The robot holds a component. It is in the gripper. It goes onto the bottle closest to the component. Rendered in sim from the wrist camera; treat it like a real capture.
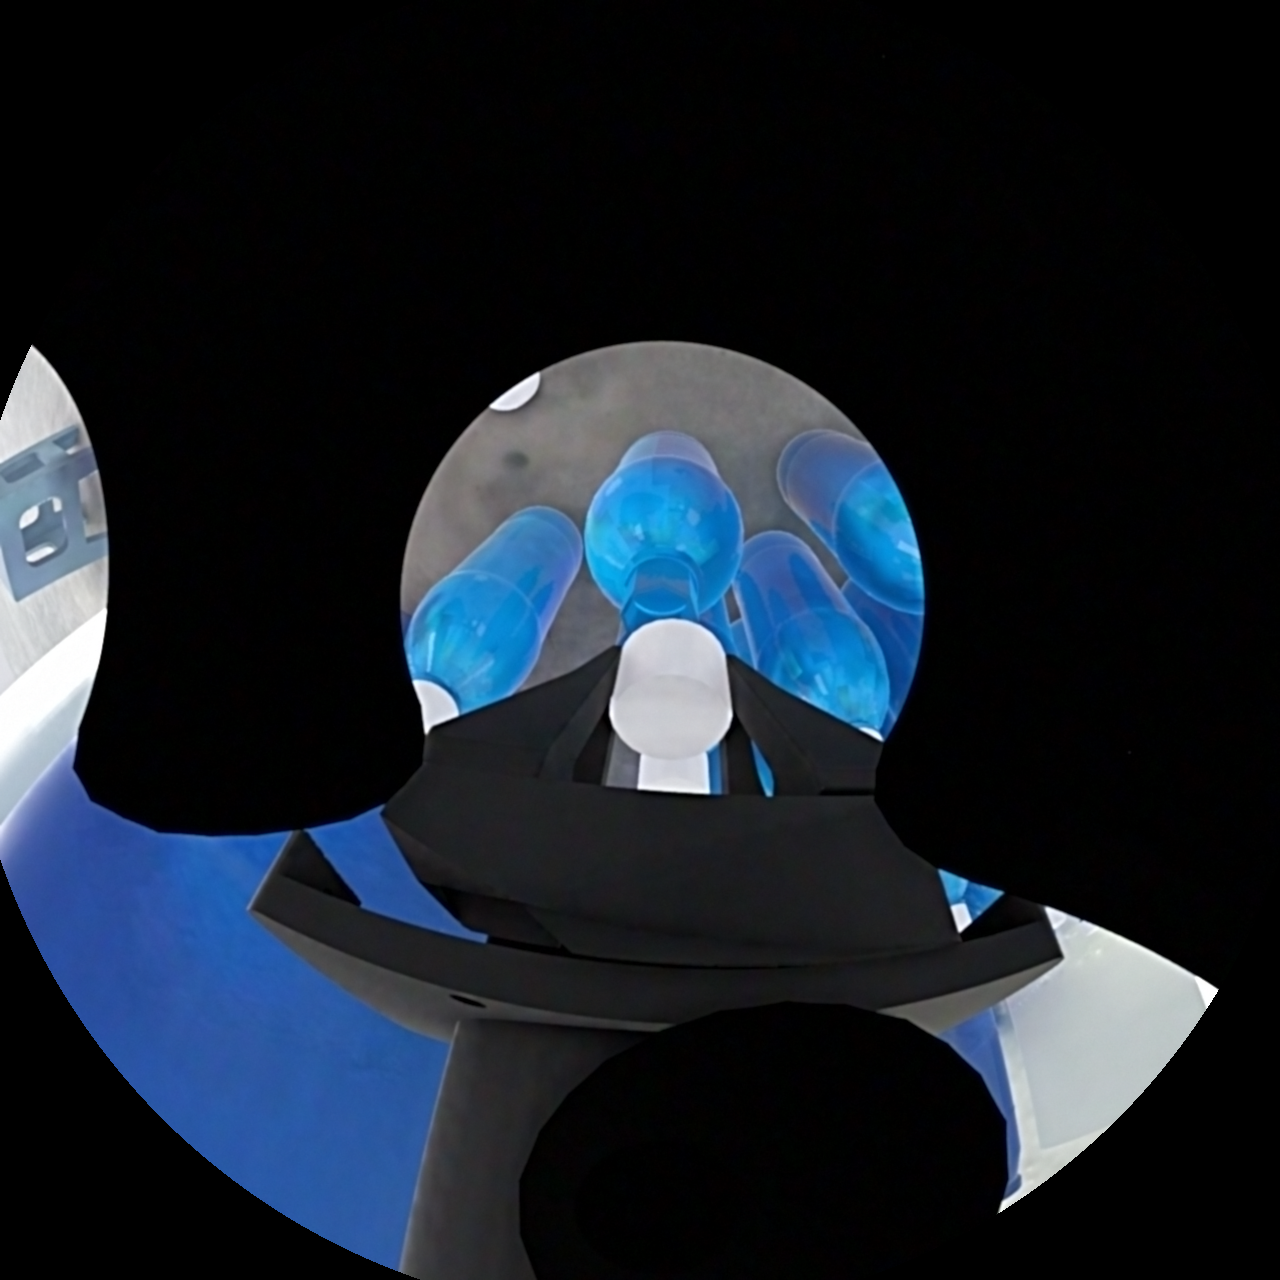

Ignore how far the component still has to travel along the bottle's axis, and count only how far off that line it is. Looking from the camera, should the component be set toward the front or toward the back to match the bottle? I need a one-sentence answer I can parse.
It should be set toward the front.
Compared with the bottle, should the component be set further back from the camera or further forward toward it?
Further forward
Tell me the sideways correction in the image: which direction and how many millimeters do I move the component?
Left, 4.5 mm
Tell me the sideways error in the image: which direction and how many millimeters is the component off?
Right, 4.5 mm
